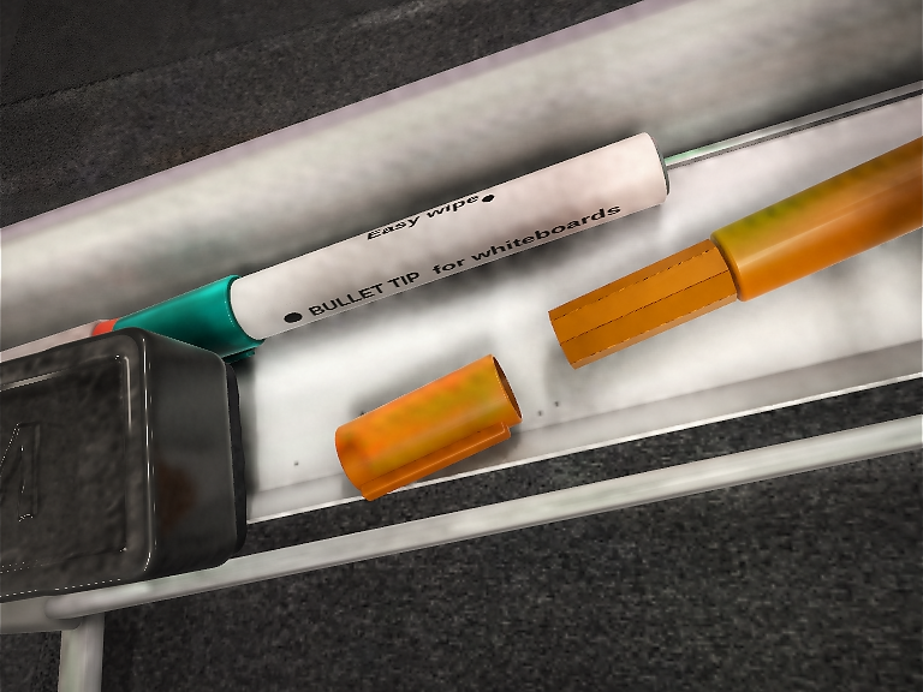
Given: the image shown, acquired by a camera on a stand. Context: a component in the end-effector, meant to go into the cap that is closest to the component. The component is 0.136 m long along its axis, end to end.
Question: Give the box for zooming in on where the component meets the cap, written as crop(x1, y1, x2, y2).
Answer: crop(410, 160, 830, 580)
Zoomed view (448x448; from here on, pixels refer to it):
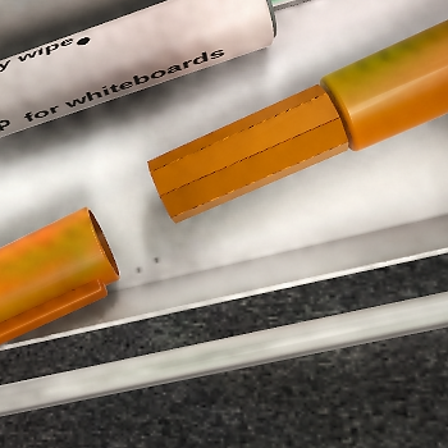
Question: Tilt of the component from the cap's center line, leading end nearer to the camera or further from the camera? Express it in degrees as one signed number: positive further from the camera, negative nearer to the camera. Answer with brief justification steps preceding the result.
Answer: Leading end at [161, 192]
50 mm back along its center line: [409, 83]
If it were straight, that would be at [399, 84]
The difference has a component of 10.6 px nearer to the camera
At about 2.02 px/mm, that's 10.6 / 2.02 = 5.2 mm
Its tail end leans asin(5.2 / 50) = 6° that way, so its leading end points further from the camera
Final answer: +6
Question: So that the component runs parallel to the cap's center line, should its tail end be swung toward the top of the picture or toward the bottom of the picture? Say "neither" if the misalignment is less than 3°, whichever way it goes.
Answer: neither
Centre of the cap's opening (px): [103, 242]
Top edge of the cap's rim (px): [88, 208]
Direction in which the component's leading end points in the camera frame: [-0.89, 0.40, 0.23]
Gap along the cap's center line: 14.7 mm
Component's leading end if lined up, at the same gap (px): [170, 212]
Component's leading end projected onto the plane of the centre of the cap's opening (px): [95, 222]
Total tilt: 6°
